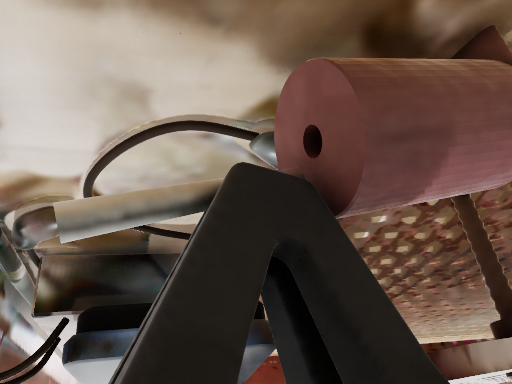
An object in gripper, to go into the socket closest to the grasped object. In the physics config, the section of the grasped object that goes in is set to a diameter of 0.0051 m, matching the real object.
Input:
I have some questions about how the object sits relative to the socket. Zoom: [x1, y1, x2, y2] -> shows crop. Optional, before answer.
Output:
[150, 30, 380, 260]
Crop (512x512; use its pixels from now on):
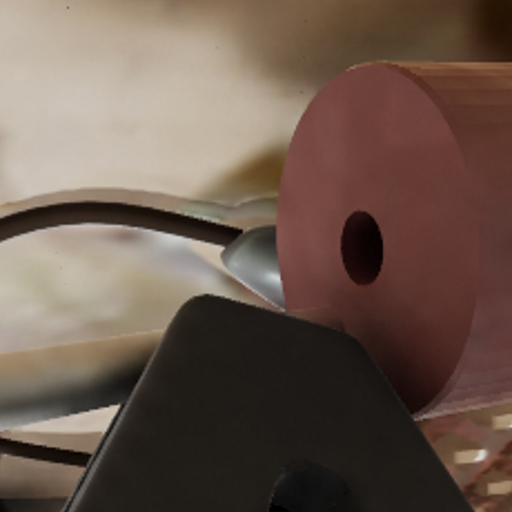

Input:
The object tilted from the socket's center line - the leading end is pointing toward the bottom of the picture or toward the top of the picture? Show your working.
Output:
Leading end at (330, 331)
20 mm back along its center line: (93, 374)
If it were straight, that would be at (92, 363)
The difference has a component of 11.7 px toward the bottom of the picture
At about 14.0 px/mm, that's 11.7 / 14.0 = 0.8 mm
Its rear end leans asin(0.8 / 20) = 2° that way, so its leading end points toward the top of the picture
So: up

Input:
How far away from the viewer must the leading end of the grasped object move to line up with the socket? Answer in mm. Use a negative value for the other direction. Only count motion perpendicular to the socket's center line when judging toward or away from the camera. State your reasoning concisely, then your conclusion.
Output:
Leading end at (330, 331), socket at (361, 248)
Gap along the axis ≈ 2.1 mm
Pushed straight in, it lands at (352, 328)
Its miss has a component of 17.5 px away from the viewer
Scale that way ≈ 6.93 px/mm
Offset = 17.5 / 6.93 = 2.5 mm
So: -2.5
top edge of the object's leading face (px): (326, 304)
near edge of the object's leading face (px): (344, 330)
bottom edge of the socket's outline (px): (365, 286)
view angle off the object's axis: 59°
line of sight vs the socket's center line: 56°
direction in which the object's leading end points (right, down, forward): [0.89, -0.17, 0.43]
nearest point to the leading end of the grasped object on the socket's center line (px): (339, 250)
